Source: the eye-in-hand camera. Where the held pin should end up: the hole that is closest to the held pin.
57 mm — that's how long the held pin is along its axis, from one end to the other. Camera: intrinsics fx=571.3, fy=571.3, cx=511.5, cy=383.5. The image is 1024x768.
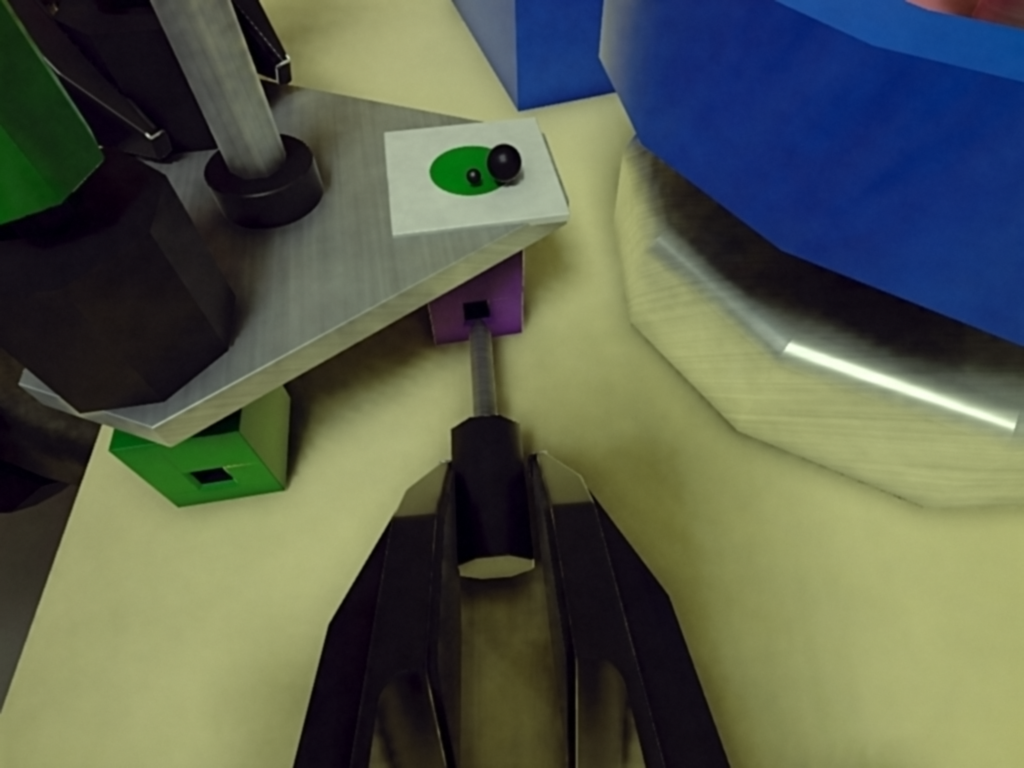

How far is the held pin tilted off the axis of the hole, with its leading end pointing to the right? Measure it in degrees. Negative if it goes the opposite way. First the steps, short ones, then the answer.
Leading end at (478, 320)
50 mm back along its center line: (492, 530)
If it were straight, that would be at (515, 523)
The difference has a component of 24.0 px to the left
At about 5.42 px/mm, that's 24.0 / 5.42 = 4.4 mm
Its rear end leans asin(4.4 / 50) = 5° that way, so its leading end points to the right
So: +5
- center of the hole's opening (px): (477, 312)
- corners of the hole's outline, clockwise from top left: (462, 304), (489, 301), (490, 319), (465, 322)
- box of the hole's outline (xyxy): [462, 301, 490, 322]
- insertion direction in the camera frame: [-0.17, -0.81, 0.56]
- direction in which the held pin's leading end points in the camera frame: [-0.08, -0.84, 0.54]
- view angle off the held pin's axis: 51°
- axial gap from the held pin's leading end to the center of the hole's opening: 2.9 mm
